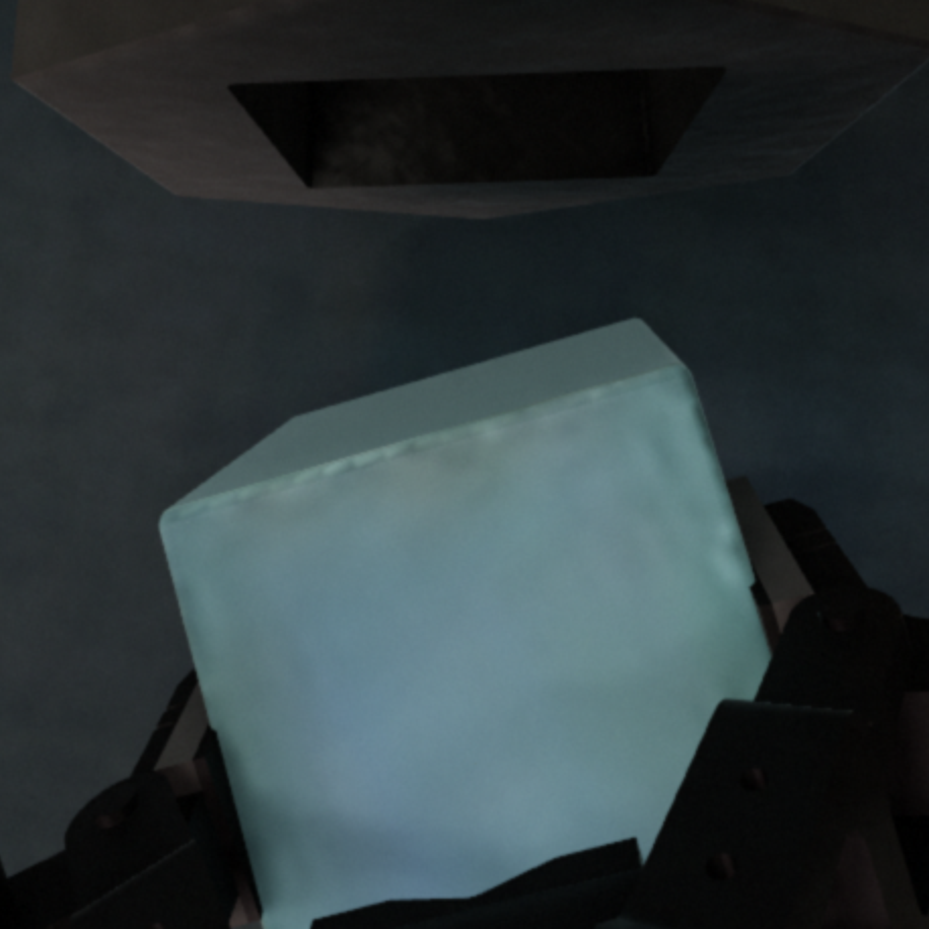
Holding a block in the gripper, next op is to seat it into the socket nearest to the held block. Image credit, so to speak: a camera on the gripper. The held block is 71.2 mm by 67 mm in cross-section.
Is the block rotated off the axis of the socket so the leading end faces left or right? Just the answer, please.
Left

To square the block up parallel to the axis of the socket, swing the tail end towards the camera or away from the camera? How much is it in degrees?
9 degrees towards

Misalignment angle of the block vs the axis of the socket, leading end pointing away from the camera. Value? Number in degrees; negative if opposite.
-9

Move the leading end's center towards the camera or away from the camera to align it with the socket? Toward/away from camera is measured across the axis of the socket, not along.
Away

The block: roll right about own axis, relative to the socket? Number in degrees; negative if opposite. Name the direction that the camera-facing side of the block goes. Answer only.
-5

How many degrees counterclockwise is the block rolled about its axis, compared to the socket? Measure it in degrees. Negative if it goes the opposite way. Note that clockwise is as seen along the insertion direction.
5

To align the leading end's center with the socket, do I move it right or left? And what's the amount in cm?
0.70 cm right

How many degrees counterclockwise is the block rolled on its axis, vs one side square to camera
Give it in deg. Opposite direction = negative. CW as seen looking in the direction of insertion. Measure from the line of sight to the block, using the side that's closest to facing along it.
9

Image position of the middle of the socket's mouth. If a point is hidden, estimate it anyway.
[478, 138]

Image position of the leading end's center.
[444, 395]

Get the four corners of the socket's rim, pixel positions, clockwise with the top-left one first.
[224, 84], [729, 66], [655, 176], [308, 188]

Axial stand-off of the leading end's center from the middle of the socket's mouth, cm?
4.35 cm

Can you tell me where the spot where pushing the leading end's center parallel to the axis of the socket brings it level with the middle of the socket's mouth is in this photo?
[438, 132]

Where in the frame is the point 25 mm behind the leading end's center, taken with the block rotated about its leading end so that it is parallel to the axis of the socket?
[447, 563]

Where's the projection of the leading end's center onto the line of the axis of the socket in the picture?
[487, 395]

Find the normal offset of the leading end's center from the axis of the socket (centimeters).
0.84
